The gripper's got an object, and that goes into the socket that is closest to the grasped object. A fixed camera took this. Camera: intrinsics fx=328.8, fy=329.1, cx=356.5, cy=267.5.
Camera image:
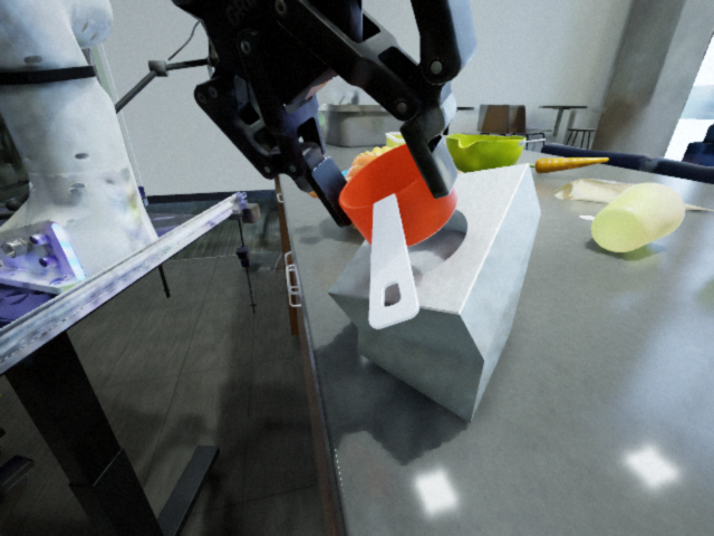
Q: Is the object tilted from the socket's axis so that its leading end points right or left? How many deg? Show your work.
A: Leading end at (411, 219)
30 mm back along its center line: (389, 177)
If it were straight, that would be at (389, 178)
The difference has a component of 0.3 px left
At about 1.86 px/mm, that's 0.3 / 1.86 = 0.2 mm
Its rear end leans asin(0.2 / 30) = 0° that way
Answer: 0°
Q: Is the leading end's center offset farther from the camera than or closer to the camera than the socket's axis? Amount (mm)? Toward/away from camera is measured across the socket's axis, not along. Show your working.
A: Leading end at (411, 219), socket at (415, 239)
Gap along the axis ≈ 11.6 mm
Pushed straight in, it lands at (419, 233)
Its miss has a component of 4.2 px farther from the camera
Scale that way ≈ 0.91 px/mm
Offset = 4.2 / 0.91 = 4.6 mm
Answer: Farther, 4.6 mm
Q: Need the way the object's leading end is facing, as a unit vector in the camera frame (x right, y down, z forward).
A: [0.50, 0.68, 0.53]
